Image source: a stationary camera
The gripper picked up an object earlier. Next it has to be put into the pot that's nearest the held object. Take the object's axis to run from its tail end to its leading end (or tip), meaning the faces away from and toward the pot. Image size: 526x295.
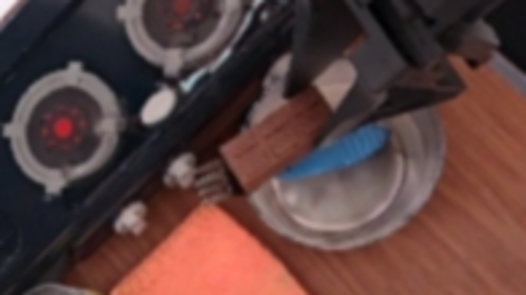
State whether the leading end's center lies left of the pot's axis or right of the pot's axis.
left

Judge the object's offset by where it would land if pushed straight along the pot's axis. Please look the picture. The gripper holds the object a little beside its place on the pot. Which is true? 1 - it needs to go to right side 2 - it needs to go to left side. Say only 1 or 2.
1

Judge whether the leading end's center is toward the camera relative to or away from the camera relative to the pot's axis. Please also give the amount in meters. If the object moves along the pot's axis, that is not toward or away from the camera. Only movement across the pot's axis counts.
away, 0.0101 m

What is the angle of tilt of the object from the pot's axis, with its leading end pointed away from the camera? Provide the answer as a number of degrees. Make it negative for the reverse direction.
-1

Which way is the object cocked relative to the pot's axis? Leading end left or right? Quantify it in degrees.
0 degrees

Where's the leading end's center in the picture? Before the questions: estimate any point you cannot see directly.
(280, 139)

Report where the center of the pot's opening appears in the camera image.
(336, 151)

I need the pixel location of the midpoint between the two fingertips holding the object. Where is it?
(303, 123)

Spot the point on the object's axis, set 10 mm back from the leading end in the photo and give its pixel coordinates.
(279, 134)

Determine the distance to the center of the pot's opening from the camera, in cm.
43.7 cm

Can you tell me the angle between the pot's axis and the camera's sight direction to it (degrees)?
15 degrees

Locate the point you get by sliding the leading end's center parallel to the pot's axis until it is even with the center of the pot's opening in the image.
(282, 145)
